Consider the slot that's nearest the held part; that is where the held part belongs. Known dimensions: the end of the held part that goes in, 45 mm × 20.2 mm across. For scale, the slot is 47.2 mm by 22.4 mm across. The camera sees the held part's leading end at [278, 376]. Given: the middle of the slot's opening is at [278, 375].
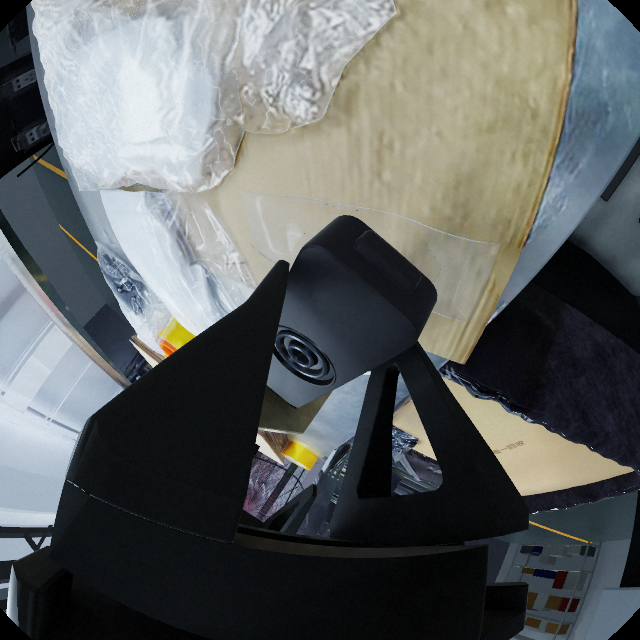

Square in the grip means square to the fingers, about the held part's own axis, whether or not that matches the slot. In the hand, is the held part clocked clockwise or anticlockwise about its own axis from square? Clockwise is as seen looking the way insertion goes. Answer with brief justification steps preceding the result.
Across its leading end, its midline runs from [256, 357] to [300, 395]
Square in the fingers, that would run from [251, 366] to [305, 385]
So it's rolled about 22° clockwise
So: Clockwise
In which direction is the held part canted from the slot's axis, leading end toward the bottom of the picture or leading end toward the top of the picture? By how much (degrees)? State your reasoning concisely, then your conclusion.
Leading end at [278, 376]
50 mm back along its center line: [302, 352]
If it were straight, that would be at [302, 354]
The difference has a component of 1.7 px toward the top of the picture
At about 1.91 px/mm, that's 1.7 / 1.91 = 0.9 mm
Its tail end leans asin(0.9 / 50) = 1° that way, so its leading end points toward the bottom of the picture
So: 1° down
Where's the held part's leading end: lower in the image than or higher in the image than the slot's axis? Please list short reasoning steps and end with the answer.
Leading end at [278, 376], slot at [278, 375]
Gap along the axis ≈ 7.1 mm
Pushed straight in, it lands at [276, 378]
Its miss has a component of 3.8 px toward the bottom of the picture
Scale that way ≈ 1.44 px/mm
Offset = 3.8 / 1.44 = 2.6 mm
So: Lower
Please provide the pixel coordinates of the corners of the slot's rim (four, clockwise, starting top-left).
[262, 341], [314, 385], [296, 410], [241, 364]
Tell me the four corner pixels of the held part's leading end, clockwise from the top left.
[266, 347], [309, 383], [292, 406], [246, 368]
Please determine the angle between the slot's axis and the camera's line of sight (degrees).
19
